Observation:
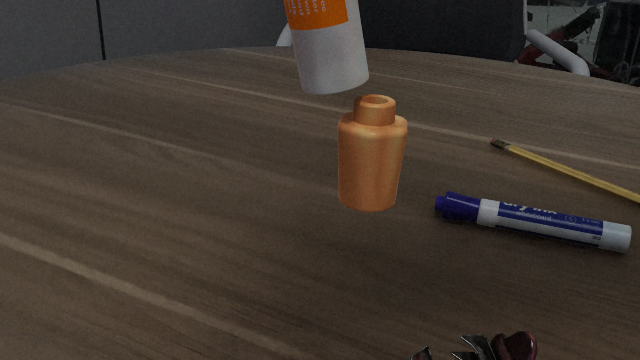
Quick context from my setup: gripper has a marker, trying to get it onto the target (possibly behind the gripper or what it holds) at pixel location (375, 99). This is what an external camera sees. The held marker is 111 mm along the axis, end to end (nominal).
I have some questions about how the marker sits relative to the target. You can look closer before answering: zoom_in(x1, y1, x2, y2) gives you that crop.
zoom_in(240, 0, 460, 220)
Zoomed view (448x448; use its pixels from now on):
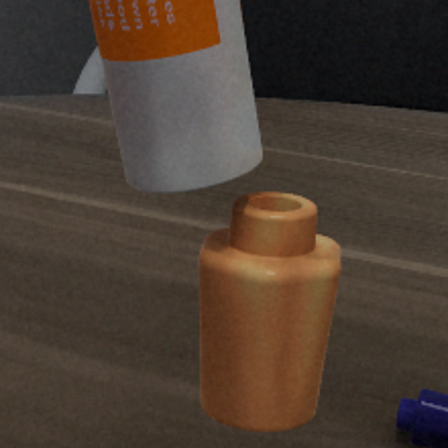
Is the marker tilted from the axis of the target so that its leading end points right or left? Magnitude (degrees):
Right, 13 degrees
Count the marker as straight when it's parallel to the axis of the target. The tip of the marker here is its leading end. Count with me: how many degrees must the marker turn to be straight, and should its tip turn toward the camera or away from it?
3 degrees, toward the camera.
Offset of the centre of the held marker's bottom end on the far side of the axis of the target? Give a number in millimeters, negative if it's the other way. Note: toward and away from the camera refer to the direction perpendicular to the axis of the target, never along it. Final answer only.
1.0
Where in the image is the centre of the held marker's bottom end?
(194, 168)
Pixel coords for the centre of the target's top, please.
(274, 202)
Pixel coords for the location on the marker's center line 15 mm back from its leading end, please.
(173, 51)
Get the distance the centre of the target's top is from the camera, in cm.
15.5 cm
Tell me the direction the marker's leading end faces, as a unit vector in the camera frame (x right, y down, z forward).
[0.18, 0.88, 0.44]
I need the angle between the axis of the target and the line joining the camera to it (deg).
73 degrees
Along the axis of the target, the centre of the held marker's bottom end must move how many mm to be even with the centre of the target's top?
3.5 mm
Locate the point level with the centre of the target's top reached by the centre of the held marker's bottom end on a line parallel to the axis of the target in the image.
(193, 195)
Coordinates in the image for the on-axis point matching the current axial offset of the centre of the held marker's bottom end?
(277, 175)
